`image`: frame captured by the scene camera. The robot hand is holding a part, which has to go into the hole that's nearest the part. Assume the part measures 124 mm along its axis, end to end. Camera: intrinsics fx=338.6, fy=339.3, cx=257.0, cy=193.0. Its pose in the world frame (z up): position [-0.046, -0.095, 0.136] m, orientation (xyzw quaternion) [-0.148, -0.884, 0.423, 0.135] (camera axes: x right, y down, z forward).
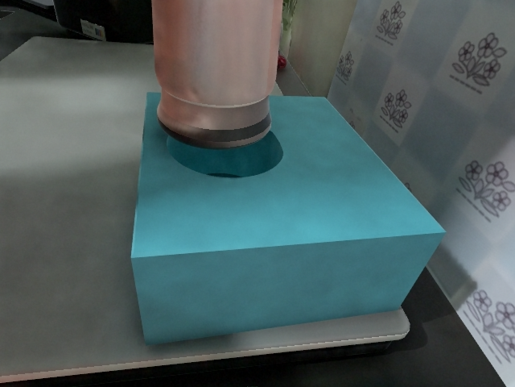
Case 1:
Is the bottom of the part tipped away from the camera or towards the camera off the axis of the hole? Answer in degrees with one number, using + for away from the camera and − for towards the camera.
1

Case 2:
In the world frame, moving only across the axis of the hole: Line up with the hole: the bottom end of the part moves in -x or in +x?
-x

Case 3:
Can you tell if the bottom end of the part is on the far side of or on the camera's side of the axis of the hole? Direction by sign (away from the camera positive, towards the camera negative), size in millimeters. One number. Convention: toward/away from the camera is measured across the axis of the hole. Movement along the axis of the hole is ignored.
6

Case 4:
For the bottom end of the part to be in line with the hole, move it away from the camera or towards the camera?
Towards

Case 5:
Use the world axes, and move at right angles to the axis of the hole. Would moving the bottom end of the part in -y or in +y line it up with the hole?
+y

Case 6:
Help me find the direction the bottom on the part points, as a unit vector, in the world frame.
[-0.01, -0.01, -1.00]

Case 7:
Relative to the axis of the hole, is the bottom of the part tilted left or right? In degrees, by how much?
Right, 1°

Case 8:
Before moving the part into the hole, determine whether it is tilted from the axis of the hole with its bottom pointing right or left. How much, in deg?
Right, 1°

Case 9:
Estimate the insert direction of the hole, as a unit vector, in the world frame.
[0.00, 0.00, -1.00]

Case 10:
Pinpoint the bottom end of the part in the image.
(215, 120)

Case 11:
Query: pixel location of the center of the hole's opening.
(226, 142)

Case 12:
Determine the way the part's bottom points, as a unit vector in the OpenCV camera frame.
[-0.10, 0.78, 0.62]

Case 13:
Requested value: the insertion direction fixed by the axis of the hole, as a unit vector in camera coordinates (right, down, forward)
[-0.11, 0.79, 0.61]

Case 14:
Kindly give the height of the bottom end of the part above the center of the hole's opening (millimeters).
7 mm

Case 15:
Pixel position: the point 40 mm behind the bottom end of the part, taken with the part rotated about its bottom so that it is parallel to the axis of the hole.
(219, 13)

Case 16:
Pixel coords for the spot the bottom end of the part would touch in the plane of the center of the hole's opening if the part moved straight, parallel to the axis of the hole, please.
(214, 134)

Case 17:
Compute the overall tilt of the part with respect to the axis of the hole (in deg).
1°
